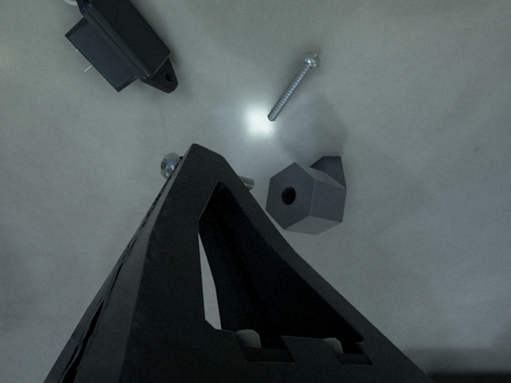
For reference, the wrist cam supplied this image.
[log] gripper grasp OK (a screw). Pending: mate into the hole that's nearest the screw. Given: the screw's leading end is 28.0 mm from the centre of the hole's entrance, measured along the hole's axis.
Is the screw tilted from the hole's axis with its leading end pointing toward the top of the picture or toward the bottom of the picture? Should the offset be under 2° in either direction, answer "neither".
neither

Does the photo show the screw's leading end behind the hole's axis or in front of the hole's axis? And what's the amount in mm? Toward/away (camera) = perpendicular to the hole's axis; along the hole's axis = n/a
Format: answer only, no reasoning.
In front, 8 mm

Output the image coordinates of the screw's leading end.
(251, 184)

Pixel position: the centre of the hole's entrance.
(288, 195)

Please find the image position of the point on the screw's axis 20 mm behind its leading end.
(204, 173)

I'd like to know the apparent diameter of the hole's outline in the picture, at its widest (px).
19 px

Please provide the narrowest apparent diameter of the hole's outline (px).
14 px

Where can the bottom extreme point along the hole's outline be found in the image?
(286, 205)

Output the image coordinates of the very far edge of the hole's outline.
(281, 194)

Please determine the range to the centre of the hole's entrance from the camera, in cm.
15.2 cm

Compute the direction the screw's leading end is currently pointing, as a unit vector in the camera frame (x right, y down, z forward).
[0.71, 0.15, 0.68]

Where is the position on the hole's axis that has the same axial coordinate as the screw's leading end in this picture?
(236, 183)

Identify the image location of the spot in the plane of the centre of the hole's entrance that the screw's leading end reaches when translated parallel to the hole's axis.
(303, 197)
